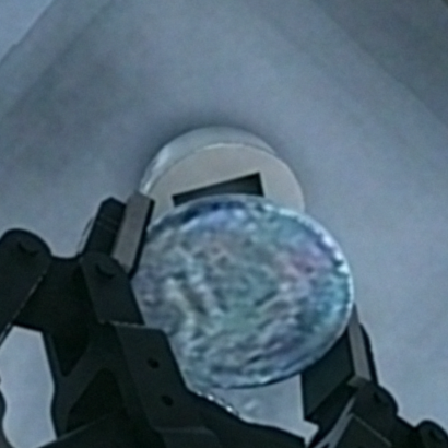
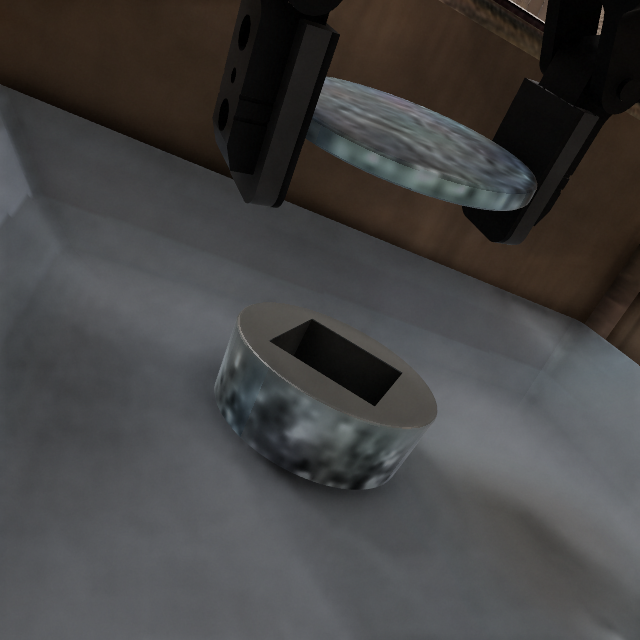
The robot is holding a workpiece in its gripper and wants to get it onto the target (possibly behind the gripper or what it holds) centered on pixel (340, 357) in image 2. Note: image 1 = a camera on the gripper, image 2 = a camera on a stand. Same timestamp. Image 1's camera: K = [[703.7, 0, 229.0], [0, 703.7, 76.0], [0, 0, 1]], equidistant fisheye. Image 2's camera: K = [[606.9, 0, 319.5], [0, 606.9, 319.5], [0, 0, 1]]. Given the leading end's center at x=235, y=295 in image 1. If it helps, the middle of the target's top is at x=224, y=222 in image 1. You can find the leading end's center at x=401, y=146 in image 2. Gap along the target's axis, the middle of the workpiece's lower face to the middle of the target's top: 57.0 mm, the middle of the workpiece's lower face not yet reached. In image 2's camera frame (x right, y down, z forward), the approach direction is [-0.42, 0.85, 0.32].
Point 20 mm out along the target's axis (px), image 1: x=236, y=250
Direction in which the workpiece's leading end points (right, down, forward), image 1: [0.01, -0.31, 0.95]
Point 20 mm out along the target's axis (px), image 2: x=373, y=295
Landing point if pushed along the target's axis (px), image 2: x=302, y=345
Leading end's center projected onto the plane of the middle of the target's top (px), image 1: x=200, y=204

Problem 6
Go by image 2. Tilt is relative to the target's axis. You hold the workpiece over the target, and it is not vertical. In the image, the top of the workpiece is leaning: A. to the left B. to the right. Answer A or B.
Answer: A

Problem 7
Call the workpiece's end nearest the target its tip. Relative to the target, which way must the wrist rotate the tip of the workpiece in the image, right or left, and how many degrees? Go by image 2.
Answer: Left, 4 degrees

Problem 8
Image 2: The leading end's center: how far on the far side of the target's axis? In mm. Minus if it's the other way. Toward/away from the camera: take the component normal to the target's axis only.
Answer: -4.8

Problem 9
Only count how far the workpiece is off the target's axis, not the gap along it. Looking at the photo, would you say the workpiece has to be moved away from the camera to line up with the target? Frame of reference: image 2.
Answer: Yes

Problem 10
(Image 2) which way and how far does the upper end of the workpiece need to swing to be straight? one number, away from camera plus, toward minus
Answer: +12°

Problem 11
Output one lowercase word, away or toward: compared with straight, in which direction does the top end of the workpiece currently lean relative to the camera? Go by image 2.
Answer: toward
